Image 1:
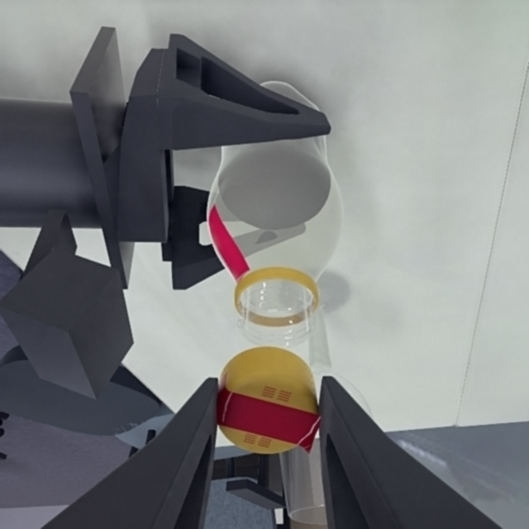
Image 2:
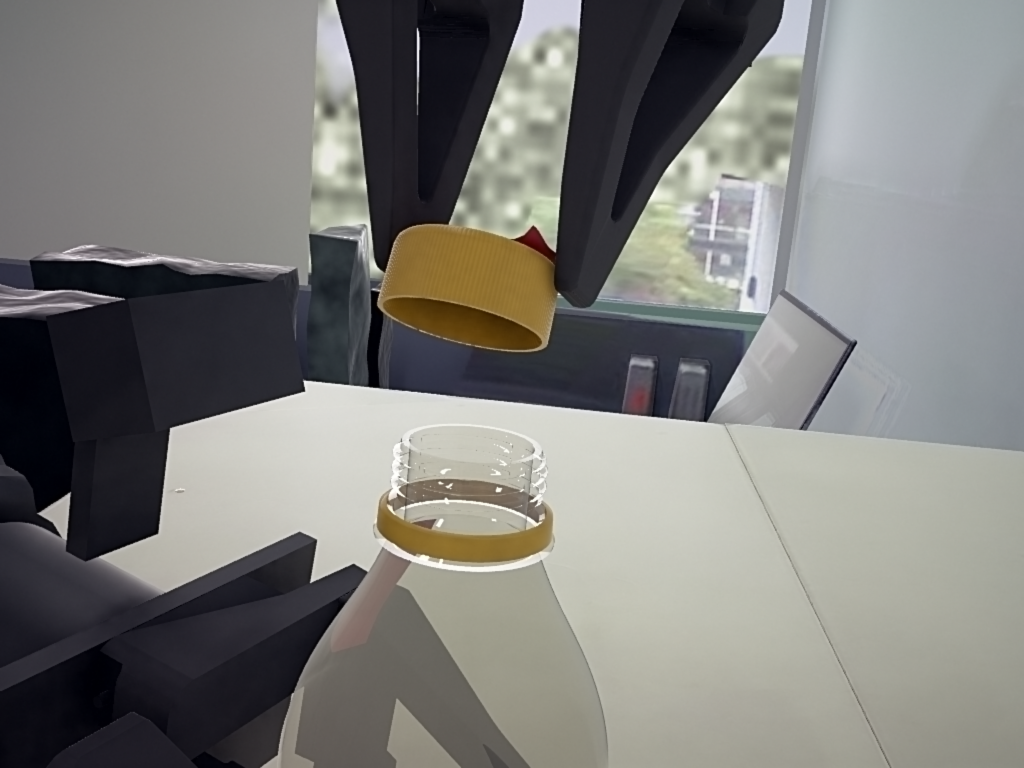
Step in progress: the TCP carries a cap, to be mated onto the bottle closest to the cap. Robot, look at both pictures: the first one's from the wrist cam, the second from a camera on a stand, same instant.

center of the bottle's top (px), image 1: [277, 331]
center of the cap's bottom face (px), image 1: [266, 387]
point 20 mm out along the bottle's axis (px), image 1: [277, 385]
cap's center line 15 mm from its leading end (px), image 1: [266, 423]
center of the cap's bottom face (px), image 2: [462, 325]
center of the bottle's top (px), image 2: [472, 442]
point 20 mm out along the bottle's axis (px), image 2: [480, 329]
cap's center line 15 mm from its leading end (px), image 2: [482, 243]
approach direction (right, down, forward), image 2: [-0.08, 0.97, 0.23]
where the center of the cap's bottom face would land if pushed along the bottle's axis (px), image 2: [454, 439]
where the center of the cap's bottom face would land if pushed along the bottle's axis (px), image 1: [267, 331]
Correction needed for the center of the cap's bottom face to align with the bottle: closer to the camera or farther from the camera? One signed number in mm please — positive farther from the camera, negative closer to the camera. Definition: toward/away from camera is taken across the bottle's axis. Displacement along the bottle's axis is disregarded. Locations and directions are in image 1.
-0.2
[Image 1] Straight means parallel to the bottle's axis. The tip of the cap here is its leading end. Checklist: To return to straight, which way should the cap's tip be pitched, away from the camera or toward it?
The tip should be pitched 25° toward the camera.
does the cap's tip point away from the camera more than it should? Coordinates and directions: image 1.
yes
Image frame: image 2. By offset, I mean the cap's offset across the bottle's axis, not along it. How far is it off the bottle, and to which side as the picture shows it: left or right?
3.2 mm to the left
